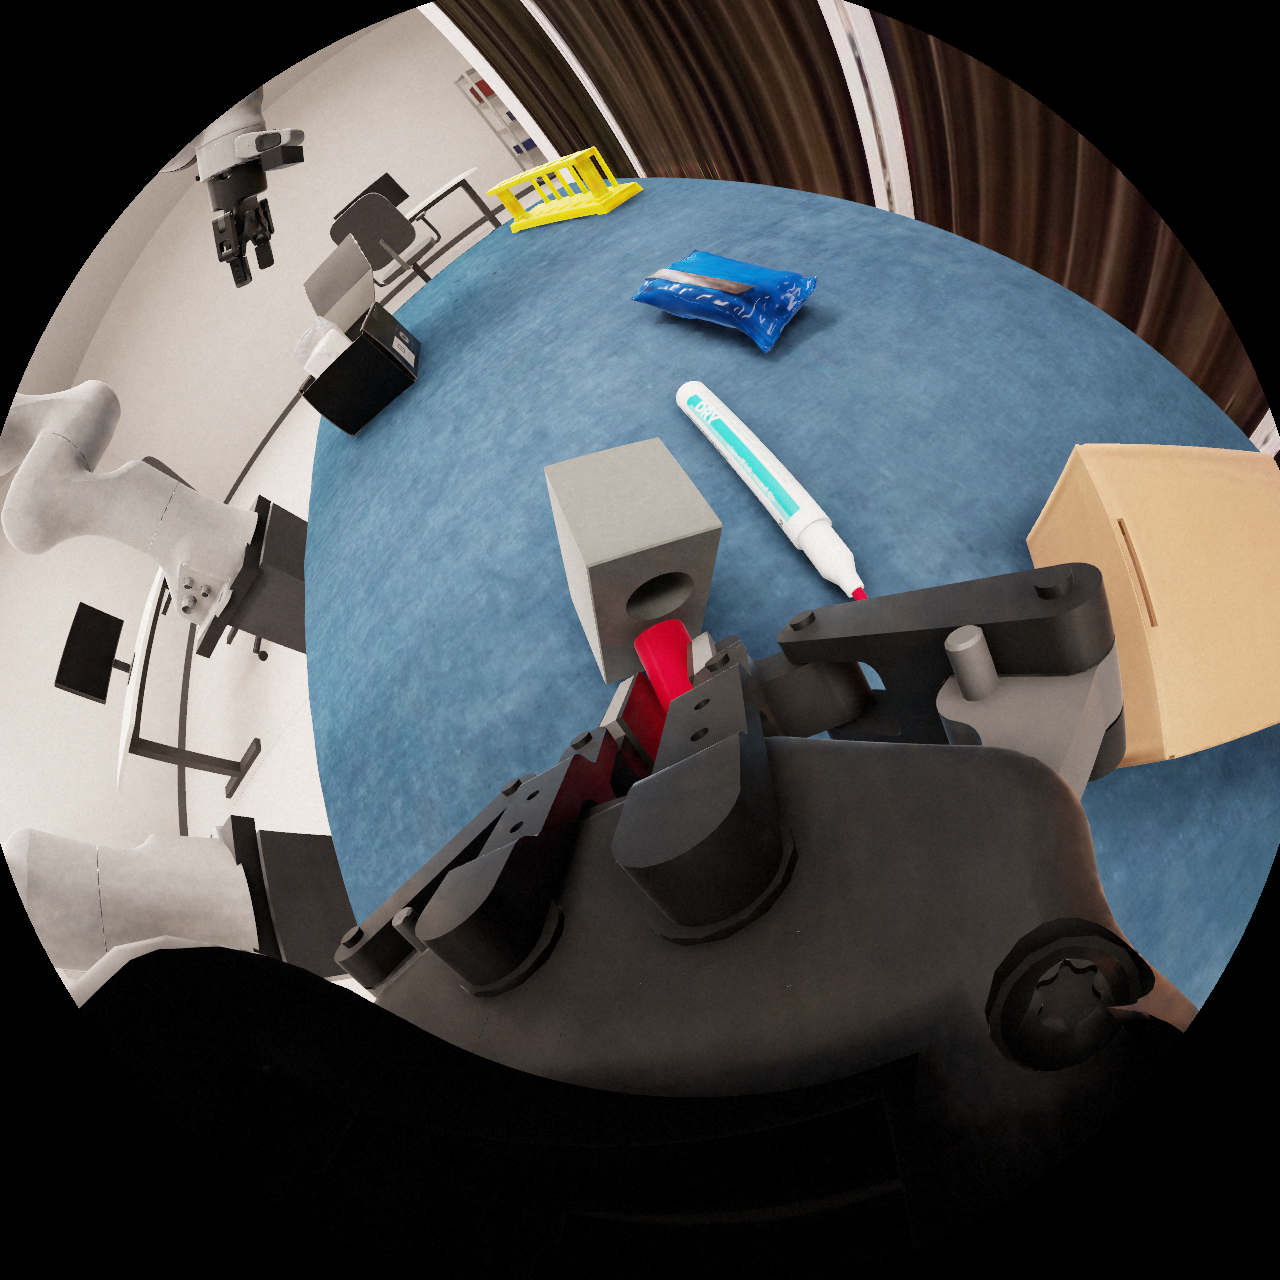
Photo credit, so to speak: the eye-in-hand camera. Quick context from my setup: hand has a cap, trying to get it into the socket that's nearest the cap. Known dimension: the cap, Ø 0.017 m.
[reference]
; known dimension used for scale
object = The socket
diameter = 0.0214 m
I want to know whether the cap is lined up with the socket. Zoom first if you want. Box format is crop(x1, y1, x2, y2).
crop(560, 510, 770, 720)
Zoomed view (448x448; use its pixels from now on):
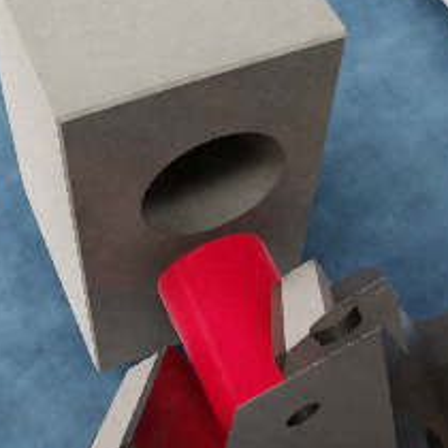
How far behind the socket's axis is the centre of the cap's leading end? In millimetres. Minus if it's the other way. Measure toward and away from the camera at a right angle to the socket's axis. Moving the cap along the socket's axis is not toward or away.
14
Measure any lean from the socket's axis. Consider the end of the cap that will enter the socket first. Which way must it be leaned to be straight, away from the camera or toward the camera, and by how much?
Away from the camera, 6°
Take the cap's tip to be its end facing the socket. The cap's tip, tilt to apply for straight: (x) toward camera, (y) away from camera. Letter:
y
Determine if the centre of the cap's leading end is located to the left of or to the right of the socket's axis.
left
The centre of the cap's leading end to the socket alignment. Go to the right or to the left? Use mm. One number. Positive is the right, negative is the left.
6
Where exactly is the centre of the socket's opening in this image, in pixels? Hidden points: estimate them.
[214, 186]
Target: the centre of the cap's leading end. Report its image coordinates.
[209, 264]
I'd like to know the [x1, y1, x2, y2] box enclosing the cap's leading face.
[156, 232, 261, 295]
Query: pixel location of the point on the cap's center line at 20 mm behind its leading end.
[268, 384]
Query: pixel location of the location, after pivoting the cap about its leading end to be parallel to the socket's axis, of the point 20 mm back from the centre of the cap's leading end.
[266, 380]
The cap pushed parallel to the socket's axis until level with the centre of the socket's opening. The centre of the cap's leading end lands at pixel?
[201, 248]
